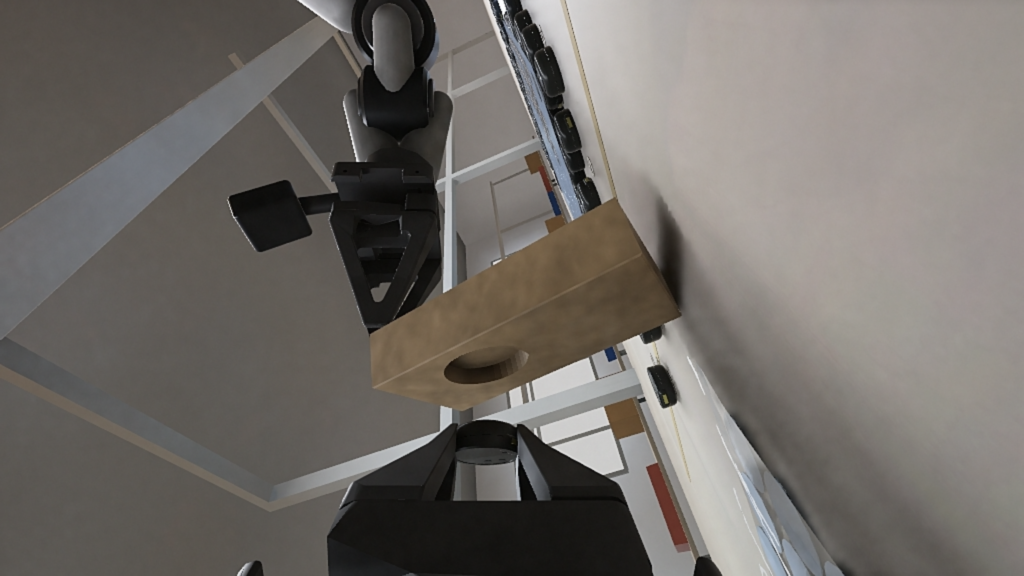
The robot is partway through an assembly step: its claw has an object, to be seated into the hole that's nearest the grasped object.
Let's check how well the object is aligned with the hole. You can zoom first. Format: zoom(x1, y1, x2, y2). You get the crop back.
zoom(390, 310, 570, 490)
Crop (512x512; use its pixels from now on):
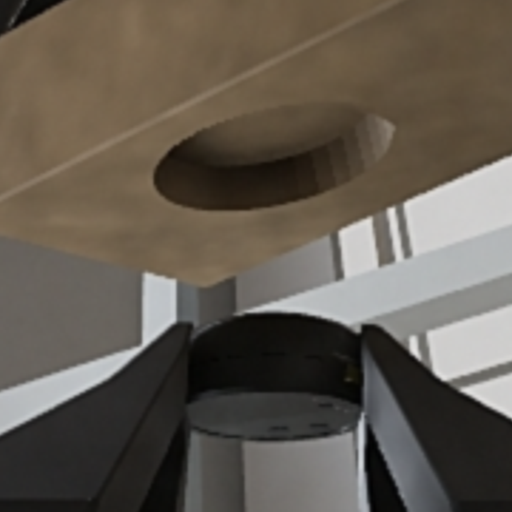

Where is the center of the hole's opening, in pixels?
x=275, y=160

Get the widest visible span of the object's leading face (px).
171

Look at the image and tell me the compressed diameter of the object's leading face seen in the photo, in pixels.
53

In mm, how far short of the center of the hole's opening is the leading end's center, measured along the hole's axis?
18.1 mm

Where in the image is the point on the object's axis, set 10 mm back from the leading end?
x=272, y=399

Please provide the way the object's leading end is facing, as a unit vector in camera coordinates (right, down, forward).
[-0.02, -0.82, 0.57]

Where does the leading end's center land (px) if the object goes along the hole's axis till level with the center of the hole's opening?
x=252, y=217

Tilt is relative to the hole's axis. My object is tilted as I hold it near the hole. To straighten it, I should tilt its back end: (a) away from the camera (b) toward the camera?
a

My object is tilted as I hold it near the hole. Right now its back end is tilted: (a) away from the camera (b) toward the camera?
b

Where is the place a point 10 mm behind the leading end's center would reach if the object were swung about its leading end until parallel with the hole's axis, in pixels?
x=285, y=398

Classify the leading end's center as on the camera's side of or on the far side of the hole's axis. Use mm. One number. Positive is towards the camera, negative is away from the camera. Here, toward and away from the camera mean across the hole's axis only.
-20.2

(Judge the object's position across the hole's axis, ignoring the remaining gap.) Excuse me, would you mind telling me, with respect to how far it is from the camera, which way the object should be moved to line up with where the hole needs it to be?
Nearer the camera

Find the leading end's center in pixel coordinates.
x=273, y=330
